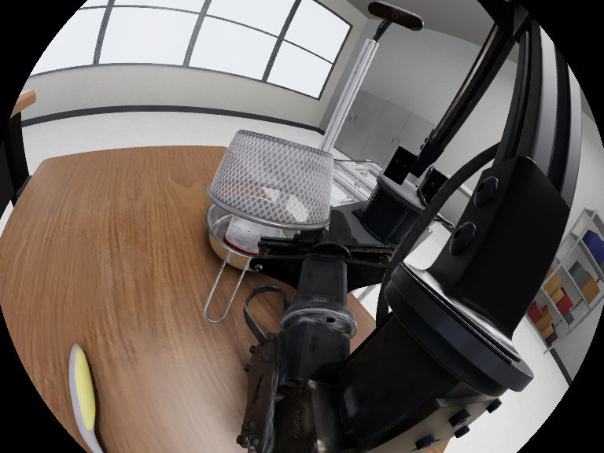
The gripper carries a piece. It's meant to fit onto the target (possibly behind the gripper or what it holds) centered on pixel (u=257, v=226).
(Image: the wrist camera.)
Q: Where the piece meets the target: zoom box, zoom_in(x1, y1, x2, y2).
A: zoom_in(170, 130, 340, 300)
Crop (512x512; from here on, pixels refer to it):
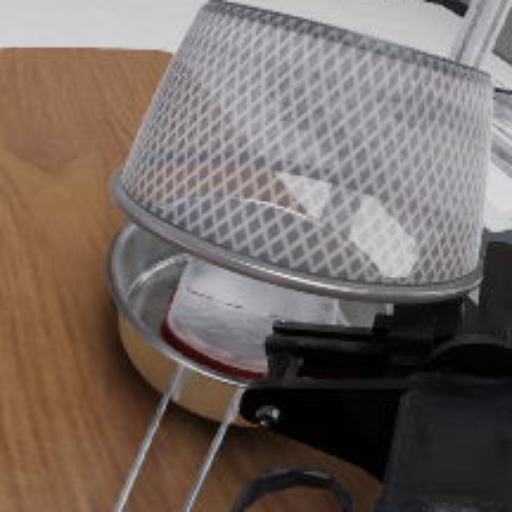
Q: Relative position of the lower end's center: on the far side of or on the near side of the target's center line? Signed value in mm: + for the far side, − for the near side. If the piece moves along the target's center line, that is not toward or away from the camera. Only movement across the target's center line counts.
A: -4.2
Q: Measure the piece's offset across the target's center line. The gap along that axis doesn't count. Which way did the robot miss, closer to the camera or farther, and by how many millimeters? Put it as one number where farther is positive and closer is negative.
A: -4.2 mm
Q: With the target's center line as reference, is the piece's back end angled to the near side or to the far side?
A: far side
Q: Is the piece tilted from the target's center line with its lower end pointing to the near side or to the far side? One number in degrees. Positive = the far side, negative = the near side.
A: -15.2
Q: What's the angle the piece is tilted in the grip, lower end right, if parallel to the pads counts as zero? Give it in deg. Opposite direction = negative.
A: -15.3
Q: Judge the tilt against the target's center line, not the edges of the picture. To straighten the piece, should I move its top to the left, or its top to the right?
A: Top to the right
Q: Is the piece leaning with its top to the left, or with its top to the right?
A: Top to the left
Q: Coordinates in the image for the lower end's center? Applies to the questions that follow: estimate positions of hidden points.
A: (300, 220)
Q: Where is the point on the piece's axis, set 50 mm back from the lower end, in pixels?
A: (346, 52)
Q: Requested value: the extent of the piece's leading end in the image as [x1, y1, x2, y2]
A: [108, 163, 481, 308]
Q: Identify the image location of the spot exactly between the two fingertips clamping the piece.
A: (473, 275)
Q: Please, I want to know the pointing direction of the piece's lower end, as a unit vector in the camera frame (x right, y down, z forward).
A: [-0.28, 0.90, 0.34]
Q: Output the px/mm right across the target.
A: 3.1
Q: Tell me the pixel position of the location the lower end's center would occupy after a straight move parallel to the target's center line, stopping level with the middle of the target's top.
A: (273, 302)
